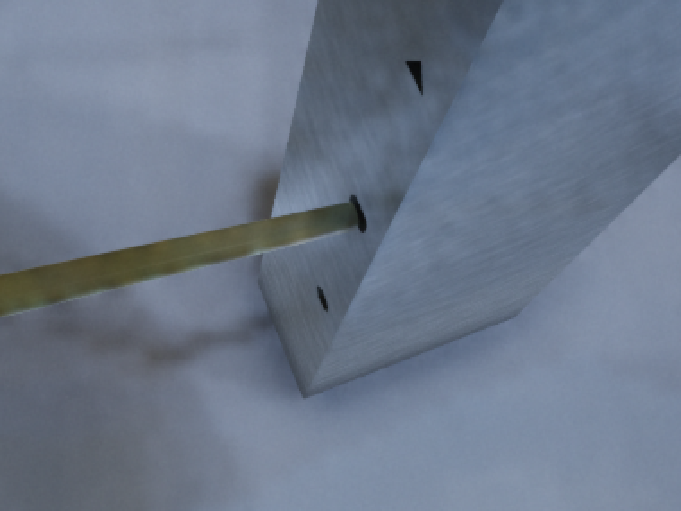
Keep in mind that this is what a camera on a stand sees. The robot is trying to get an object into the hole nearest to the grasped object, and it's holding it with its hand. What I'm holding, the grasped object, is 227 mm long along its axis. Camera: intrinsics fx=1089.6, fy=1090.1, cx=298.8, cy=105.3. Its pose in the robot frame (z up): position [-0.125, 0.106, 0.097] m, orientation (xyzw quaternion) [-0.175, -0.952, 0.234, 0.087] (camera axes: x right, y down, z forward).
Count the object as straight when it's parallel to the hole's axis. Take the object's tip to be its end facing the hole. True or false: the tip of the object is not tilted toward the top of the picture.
True

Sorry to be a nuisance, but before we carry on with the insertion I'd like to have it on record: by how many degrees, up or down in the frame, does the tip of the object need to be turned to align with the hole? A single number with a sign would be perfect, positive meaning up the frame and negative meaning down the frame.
+6°

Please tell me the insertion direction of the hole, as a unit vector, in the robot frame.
[-1.00, 0.00, 0.00]

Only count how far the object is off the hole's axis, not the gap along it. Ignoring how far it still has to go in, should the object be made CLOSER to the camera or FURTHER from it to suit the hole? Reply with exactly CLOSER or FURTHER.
FURTHER

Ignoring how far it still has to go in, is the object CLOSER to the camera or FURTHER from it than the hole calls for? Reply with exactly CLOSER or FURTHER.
CLOSER

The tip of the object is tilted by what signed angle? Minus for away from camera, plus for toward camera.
-11°

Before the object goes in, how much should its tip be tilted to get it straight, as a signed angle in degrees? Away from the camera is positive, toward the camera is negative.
-11°

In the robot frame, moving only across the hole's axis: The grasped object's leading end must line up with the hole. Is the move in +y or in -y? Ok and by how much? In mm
-y, 1.0 mm

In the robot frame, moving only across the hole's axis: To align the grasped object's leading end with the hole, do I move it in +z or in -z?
-z

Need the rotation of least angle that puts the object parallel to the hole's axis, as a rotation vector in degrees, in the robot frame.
[0, 12, 2]

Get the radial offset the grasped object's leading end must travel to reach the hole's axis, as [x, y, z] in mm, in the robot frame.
[0.0, -1.0, -2.7]
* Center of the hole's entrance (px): (357, 213)
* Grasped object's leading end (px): (351, 216)
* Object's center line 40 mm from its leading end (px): (85, 276)
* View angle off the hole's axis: 75°
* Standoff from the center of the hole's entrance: 1.8 mm
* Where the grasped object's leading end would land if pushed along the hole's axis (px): (362, 212)
